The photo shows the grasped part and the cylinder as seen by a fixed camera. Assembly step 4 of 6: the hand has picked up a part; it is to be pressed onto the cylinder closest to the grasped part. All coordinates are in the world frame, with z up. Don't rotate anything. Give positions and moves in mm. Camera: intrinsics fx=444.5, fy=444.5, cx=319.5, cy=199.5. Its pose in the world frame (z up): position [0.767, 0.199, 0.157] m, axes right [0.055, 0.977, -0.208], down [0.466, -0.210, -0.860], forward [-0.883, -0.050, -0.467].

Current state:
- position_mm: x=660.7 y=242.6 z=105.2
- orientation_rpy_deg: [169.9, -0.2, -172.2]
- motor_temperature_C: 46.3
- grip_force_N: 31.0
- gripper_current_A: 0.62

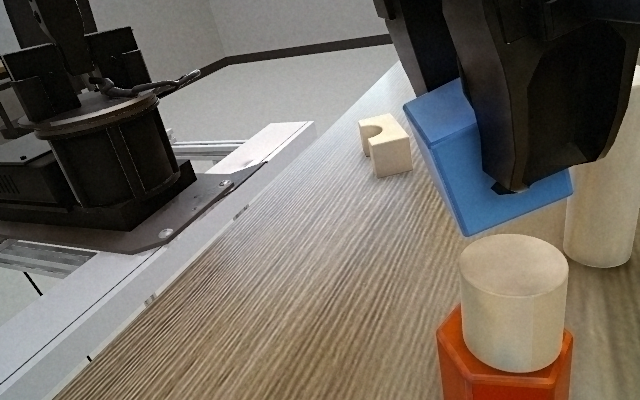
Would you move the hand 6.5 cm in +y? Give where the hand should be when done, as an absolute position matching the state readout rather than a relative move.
x=660.7 y=307.6 z=105.2
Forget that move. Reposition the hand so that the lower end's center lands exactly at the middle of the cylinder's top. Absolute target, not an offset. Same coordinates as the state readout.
x=666.2 y=244.2 z=84.0
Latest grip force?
31.0 N
